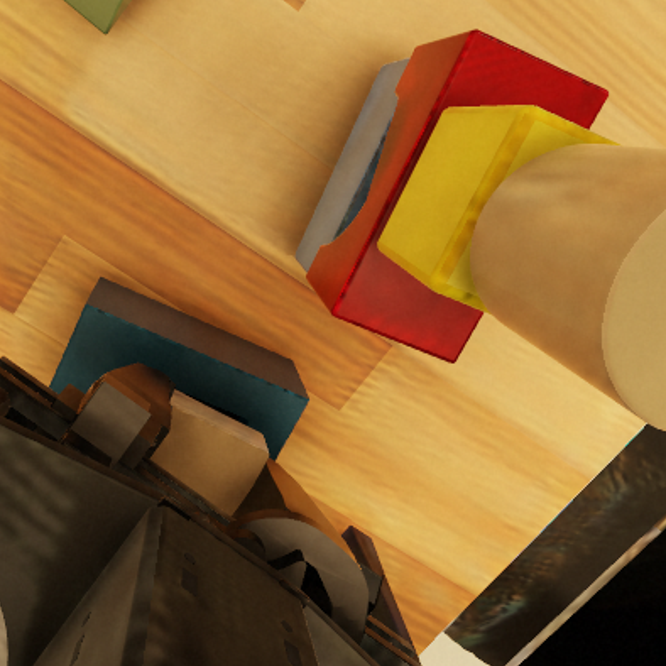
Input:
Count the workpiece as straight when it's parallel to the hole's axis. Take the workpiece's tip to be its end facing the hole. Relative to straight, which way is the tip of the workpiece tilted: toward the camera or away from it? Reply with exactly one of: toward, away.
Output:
away
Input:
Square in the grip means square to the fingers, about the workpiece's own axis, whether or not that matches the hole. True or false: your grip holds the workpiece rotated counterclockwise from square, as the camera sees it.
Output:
True
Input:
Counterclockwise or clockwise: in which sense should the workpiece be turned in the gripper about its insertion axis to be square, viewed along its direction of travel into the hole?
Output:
Clockwise
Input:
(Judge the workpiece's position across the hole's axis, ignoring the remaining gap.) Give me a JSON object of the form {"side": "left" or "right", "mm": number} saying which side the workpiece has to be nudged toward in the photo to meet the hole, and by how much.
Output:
{"side": "left", "mm": 5}
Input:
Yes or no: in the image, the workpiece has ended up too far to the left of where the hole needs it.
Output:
No
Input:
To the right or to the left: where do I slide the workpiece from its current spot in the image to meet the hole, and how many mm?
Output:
To the left, 5 mm
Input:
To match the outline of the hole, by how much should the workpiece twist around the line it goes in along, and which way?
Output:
Anticlockwise, 2°.
